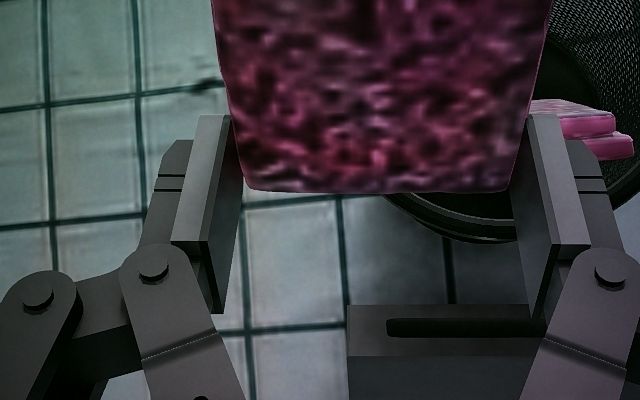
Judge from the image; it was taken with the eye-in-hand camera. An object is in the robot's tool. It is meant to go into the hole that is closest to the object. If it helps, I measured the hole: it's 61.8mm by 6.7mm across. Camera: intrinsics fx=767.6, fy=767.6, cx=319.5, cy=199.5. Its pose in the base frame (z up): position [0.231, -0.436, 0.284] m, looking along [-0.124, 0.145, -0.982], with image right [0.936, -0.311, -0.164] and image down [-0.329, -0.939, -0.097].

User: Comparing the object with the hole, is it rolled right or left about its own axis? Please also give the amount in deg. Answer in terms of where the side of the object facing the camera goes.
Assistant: Left, 1°
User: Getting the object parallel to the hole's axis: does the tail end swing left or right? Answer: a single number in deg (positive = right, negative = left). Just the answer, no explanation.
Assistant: -1
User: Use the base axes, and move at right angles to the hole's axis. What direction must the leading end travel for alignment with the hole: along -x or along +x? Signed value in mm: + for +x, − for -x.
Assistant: 32
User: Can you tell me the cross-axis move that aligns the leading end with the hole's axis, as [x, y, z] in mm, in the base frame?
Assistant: [32.2, -8.9, -4.4]
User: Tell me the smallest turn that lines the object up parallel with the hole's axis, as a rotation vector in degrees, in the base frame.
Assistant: [0, 0, 0]
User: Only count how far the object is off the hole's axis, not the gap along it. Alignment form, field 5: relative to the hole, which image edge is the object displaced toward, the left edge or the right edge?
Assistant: Left edge
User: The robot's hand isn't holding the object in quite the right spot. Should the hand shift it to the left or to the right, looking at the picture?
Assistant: It should shift it to the right.
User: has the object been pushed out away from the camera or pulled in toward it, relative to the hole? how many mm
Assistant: pulled in toward the camera, 7 mm
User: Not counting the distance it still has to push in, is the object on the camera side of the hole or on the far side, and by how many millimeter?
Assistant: On the camera side, 7 mm.
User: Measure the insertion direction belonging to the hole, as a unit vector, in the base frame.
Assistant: [-0.25, -0.50, -0.83]
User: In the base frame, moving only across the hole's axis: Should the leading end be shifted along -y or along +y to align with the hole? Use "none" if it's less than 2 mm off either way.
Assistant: -y
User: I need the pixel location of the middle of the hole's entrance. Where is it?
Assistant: (491, 327)
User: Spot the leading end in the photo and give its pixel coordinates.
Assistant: (376, 188)
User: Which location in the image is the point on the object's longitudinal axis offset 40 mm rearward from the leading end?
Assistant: (378, 52)
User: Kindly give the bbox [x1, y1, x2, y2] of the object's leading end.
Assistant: [252, 180, 504, 196]
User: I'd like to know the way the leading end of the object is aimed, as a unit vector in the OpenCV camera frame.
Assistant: [0.05, 0.63, 0.78]
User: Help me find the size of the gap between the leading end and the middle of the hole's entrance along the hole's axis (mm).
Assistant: 66 mm
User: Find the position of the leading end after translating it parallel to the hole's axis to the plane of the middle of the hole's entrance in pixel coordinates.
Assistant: (376, 333)
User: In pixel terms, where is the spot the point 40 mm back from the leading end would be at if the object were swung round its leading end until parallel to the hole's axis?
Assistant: (377, 51)
